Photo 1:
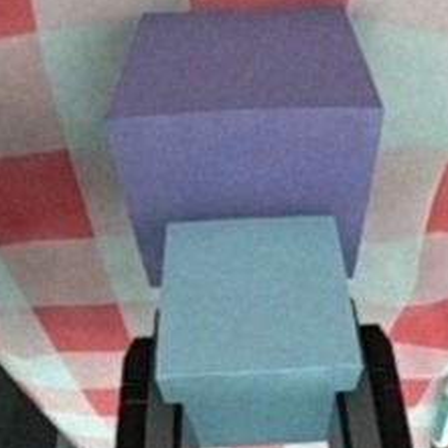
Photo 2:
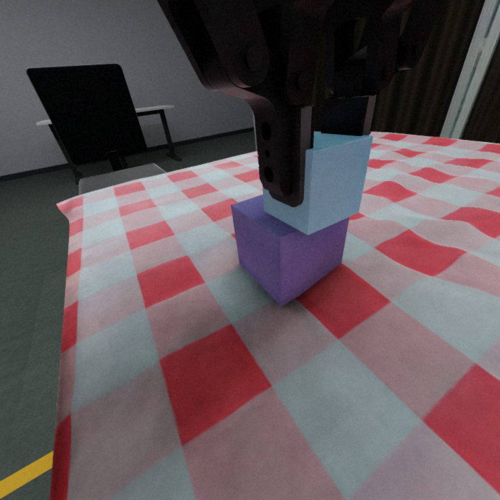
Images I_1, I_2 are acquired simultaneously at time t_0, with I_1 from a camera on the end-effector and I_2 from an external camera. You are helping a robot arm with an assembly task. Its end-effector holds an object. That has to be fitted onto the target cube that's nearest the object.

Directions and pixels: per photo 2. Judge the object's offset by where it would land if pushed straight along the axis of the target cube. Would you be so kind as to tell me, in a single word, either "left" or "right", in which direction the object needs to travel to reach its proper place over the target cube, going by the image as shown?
left
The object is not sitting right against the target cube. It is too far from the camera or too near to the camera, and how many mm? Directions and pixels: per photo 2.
Too near to the camera, by 12.7 mm.
